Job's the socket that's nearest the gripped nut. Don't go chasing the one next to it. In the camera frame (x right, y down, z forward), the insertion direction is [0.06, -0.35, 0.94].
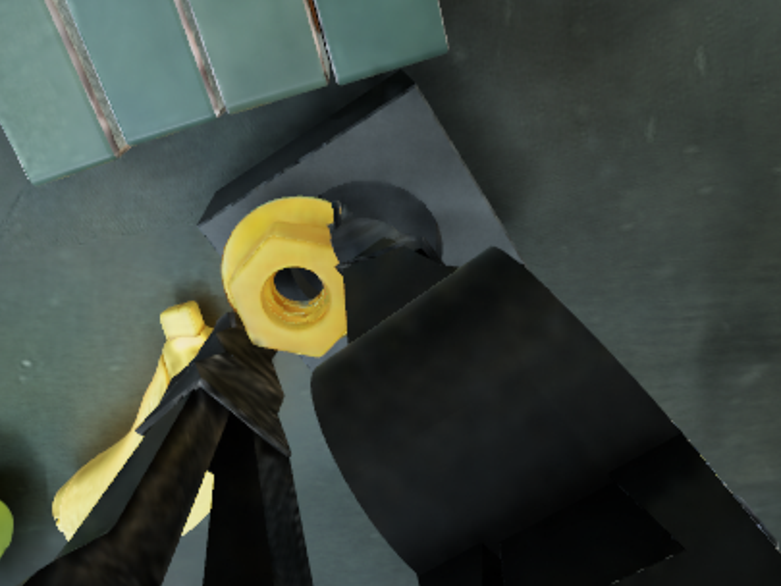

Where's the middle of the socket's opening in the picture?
(364, 253)
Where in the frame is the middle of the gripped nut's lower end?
(300, 273)
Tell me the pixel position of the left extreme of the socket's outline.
(288, 255)
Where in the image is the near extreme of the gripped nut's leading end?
(296, 196)
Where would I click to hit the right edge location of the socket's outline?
(442, 251)
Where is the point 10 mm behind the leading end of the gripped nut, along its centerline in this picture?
(296, 293)
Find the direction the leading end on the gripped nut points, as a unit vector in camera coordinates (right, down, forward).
[0.10, -0.28, 0.95]
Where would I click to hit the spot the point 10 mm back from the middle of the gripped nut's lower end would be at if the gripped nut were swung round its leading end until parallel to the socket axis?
(298, 296)
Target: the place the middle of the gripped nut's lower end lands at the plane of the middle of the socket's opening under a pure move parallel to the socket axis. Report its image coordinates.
(302, 248)
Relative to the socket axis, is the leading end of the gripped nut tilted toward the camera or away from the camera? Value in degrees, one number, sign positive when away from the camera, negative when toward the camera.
4
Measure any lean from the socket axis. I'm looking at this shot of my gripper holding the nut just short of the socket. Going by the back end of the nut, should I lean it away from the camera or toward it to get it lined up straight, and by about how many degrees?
Away from the camera, 4°
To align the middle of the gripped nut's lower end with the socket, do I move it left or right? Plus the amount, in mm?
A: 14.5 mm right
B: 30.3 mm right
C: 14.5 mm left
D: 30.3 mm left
A
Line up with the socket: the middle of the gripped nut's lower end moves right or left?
right
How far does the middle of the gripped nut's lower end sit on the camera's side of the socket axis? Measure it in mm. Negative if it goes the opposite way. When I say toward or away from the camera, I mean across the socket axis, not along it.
1.7
